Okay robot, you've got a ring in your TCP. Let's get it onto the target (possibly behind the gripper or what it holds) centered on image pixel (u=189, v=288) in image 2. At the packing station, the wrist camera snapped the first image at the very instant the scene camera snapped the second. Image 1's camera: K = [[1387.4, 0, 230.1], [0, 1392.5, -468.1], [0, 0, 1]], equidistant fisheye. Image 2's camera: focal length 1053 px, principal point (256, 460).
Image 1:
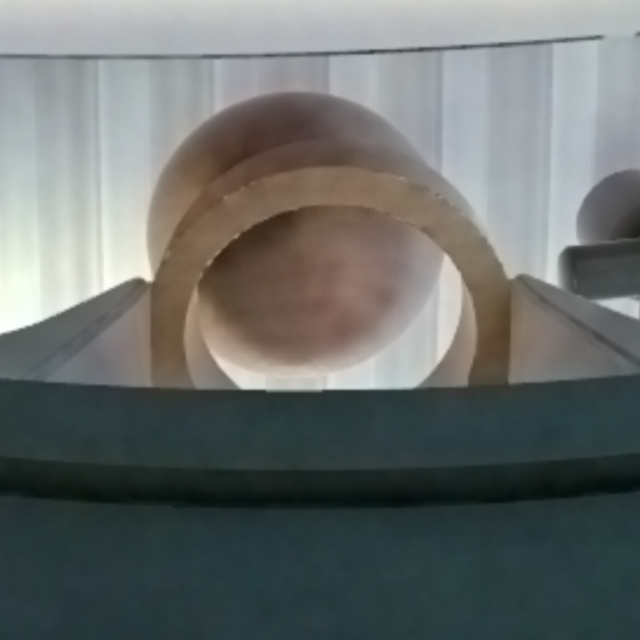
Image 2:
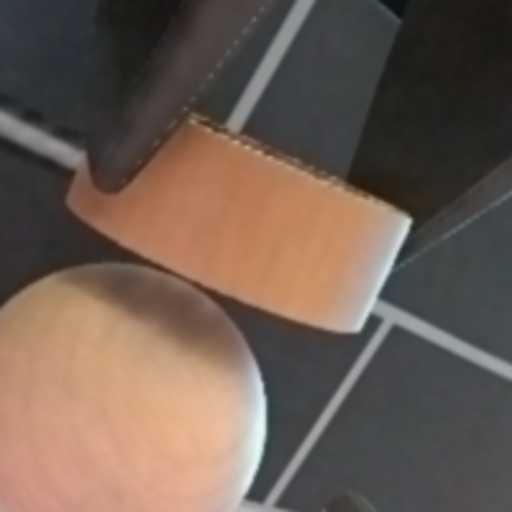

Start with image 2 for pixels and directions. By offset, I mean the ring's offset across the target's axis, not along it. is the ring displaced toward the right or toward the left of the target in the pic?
toward the right
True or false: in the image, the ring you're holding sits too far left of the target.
False
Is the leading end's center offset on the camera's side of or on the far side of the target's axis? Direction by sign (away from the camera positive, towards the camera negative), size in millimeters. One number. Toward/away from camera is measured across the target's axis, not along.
1
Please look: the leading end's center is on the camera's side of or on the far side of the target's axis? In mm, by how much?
1 mm to the far side
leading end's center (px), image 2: (216, 263)
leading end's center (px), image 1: (329, 299)
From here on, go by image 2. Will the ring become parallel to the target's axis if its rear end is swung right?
yes
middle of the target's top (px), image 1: (310, 288)
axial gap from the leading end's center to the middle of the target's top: 4 mm
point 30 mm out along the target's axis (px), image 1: (338, 393)
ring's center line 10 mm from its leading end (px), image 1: (330, 325)
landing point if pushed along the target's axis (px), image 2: (199, 292)
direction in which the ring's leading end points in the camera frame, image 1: [0.06, 0.24, 0.97]
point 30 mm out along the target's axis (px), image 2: (314, 78)
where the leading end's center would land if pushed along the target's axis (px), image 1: (325, 286)
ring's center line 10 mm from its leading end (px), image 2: (247, 190)
